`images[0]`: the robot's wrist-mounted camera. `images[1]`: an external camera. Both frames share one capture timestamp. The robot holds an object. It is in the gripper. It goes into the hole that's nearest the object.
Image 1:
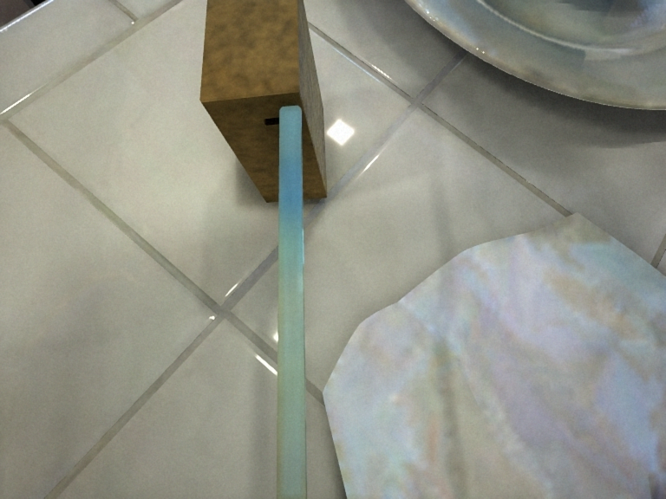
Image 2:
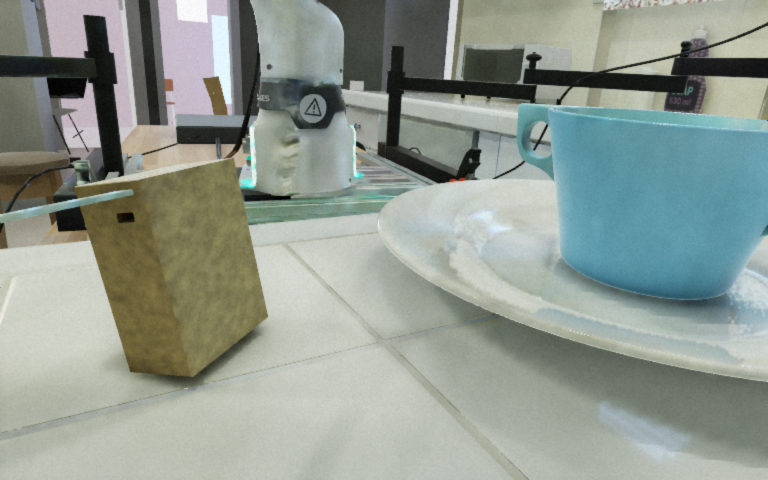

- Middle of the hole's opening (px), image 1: (275, 121)
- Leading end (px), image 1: (290, 107)
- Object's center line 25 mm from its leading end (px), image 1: (290, 212)
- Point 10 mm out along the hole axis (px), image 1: (275, 158)
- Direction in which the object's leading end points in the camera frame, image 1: [-0.04, -0.95, 0.31]
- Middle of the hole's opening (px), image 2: (125, 217)
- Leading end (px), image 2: (127, 192)
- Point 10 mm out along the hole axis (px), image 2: (90, 228)
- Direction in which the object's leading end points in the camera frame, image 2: [0.34, -0.28, 0.90]
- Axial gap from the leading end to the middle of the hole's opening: 2 mm
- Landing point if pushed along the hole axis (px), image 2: (133, 190)
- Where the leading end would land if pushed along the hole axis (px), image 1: (290, 100)
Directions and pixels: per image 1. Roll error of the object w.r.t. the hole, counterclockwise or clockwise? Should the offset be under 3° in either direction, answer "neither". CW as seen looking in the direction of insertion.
neither
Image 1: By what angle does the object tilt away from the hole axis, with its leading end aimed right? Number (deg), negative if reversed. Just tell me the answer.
1
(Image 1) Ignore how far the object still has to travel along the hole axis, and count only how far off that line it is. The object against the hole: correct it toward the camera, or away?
away
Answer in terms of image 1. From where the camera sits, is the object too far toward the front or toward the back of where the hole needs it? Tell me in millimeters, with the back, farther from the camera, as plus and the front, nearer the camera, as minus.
-7 mm
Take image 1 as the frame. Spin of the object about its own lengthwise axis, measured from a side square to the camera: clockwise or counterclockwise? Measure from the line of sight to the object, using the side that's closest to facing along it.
Counterclockwise
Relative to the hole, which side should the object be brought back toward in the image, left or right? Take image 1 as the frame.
Left
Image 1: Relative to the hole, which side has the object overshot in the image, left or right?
Right
